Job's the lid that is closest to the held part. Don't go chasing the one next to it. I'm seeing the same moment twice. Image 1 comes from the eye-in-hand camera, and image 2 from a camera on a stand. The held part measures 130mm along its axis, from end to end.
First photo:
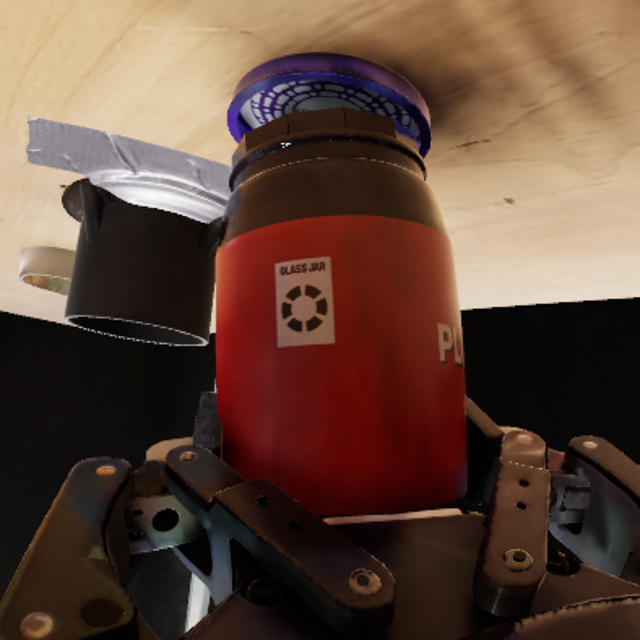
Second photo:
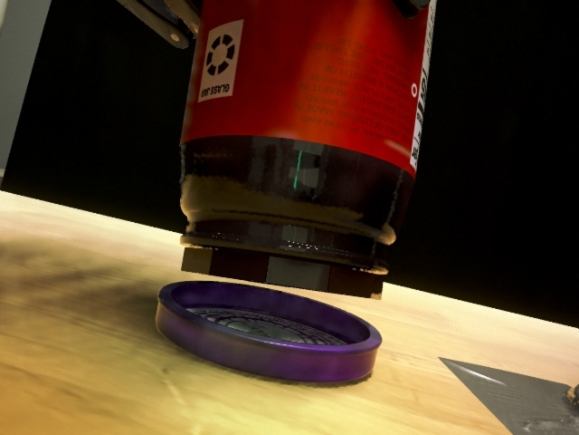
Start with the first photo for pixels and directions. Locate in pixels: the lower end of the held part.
(325, 155)
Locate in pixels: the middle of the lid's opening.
(328, 135)
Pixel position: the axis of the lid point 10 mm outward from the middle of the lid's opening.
(325, 161)
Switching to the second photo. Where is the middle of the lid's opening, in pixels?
(271, 310)
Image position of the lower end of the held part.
(279, 287)
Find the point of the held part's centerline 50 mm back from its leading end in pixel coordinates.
(302, 125)
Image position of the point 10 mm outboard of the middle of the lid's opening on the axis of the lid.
(278, 278)
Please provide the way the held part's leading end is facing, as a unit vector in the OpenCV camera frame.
[-0.14, 0.98, -0.12]
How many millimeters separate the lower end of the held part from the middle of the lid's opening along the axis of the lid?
7.5 mm
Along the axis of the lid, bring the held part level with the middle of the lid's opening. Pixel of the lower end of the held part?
(274, 311)
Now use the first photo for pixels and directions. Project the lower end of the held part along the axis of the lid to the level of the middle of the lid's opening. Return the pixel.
(327, 136)
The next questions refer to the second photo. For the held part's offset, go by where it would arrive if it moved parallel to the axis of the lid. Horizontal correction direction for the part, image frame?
left
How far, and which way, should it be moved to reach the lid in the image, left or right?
0.8 mm left
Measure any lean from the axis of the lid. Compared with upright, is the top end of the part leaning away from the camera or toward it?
away
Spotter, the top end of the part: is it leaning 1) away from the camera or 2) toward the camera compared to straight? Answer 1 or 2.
1
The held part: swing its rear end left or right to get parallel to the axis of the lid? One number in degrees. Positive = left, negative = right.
-4
